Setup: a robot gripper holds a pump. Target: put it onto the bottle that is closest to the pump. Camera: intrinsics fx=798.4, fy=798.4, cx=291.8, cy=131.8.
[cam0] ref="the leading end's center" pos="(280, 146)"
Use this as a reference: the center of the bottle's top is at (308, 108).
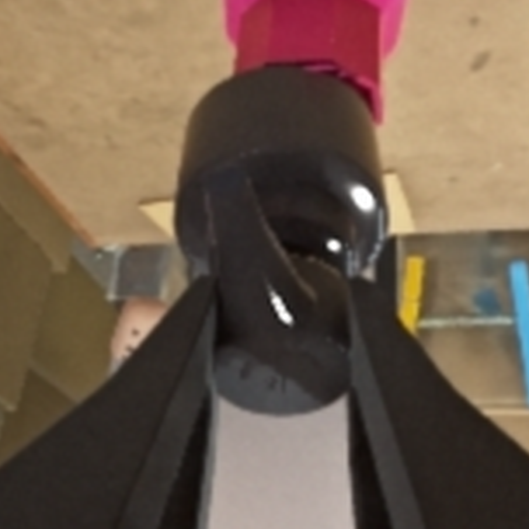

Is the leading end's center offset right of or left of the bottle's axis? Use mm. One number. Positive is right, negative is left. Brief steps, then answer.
Leading end at (280, 146), bottle at (308, 108)
Gap along the axis ≈ 9.1 mm
Pushed straight on, it lands at (284, 106)
Its miss has a component of 24.4 px left
Scale that way ≈ 5.31 px/mm
Offset = 24.4 / 5.31 = 4.6 mm
=> -4.6
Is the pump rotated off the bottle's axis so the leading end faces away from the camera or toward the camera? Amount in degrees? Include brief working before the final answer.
If it were straight, the pump would be seen about 57° from end-on
It's seen about 38° from end-on
Its back end leans 57 - 38 = 19° toward the camera, so its leading end points away from the camera
=> away, 19°
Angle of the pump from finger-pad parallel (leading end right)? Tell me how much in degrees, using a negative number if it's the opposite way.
-1
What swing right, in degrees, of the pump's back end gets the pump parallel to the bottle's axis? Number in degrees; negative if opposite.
-4
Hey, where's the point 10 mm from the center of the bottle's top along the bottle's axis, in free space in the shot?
(305, 152)
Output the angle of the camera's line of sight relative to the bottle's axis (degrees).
54°
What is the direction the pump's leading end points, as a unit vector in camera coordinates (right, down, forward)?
[-0.02, -0.60, 0.80]
